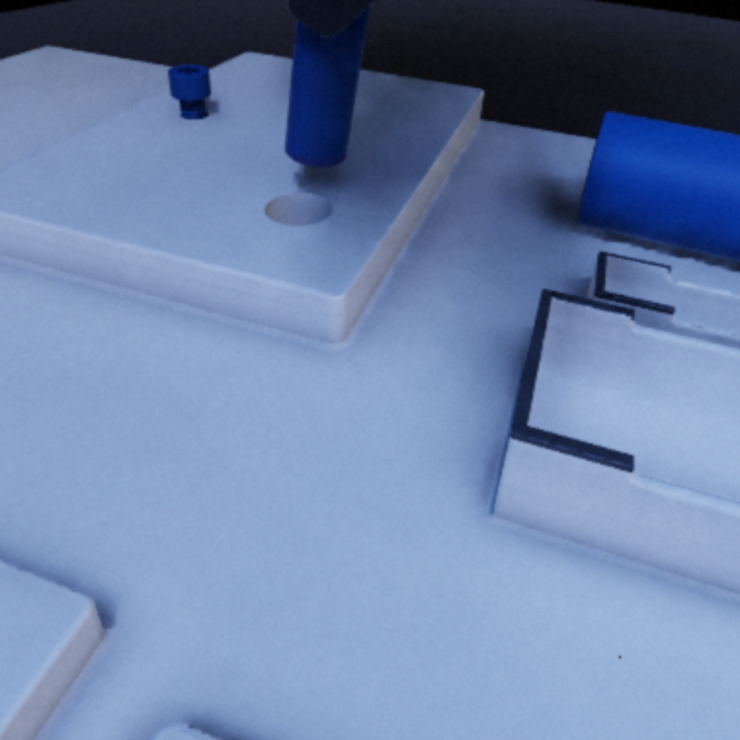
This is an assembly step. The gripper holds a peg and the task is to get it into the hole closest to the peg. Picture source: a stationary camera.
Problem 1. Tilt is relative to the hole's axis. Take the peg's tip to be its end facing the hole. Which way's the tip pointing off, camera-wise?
Away from the camera.
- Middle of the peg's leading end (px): [315, 153]
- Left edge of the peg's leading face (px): [284, 149]
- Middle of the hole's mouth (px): [298, 208]
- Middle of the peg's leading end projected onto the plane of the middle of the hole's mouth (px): [315, 190]
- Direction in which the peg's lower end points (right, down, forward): [-0.18, 0.80, 0.57]
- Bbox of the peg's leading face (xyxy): [284, 138, 346, 168]
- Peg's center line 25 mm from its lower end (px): [327, 58]

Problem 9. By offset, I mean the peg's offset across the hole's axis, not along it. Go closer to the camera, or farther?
Closer.
